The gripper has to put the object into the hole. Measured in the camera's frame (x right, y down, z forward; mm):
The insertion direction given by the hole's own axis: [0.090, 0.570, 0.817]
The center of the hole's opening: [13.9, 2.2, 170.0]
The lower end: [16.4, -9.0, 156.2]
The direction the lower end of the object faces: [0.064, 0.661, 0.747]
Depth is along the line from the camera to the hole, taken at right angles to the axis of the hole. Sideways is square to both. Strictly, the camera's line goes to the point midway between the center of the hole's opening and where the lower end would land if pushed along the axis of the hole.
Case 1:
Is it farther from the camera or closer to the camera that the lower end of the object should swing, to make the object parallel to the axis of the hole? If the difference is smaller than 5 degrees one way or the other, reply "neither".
farther
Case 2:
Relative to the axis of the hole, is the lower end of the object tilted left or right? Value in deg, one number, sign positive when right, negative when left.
-1
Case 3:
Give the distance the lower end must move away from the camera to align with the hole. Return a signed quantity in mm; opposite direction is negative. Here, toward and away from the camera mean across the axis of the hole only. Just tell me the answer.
-1.4
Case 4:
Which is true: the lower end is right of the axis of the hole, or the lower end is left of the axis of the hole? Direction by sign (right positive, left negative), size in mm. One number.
4.1
